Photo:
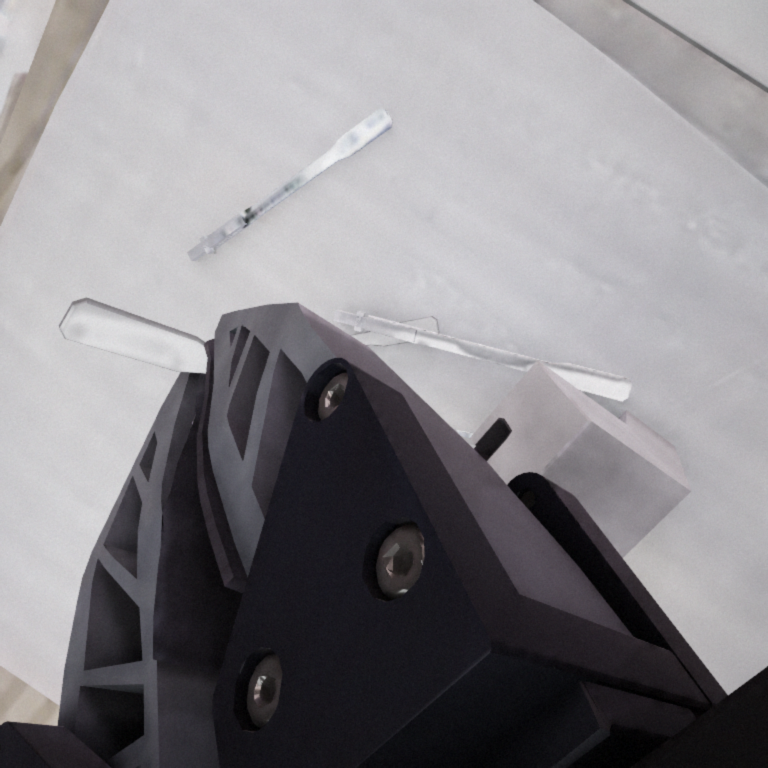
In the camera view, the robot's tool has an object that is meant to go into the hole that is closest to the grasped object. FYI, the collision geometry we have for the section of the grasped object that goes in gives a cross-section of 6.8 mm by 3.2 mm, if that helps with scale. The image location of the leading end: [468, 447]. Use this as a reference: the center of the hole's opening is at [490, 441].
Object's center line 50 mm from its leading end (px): [327, 402]
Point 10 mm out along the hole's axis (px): [462, 423]
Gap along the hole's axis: 3 mm
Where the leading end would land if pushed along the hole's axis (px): [476, 452]
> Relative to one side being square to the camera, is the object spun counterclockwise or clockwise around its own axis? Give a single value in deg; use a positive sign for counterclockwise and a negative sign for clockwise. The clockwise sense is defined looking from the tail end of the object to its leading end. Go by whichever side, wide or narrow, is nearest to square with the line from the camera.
-30
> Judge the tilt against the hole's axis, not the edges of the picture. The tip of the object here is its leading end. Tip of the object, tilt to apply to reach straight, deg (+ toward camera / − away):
22°
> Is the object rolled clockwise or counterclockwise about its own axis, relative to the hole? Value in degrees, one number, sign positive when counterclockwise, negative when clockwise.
-2
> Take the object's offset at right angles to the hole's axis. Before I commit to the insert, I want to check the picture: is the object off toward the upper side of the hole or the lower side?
It's off toward the lower side in the picture.
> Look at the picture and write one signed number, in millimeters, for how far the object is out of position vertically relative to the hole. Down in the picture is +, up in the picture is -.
+4 mm
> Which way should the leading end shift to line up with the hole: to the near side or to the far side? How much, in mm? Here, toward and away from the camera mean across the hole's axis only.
Near side, 3 mm
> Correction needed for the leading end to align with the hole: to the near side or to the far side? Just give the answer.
Near side
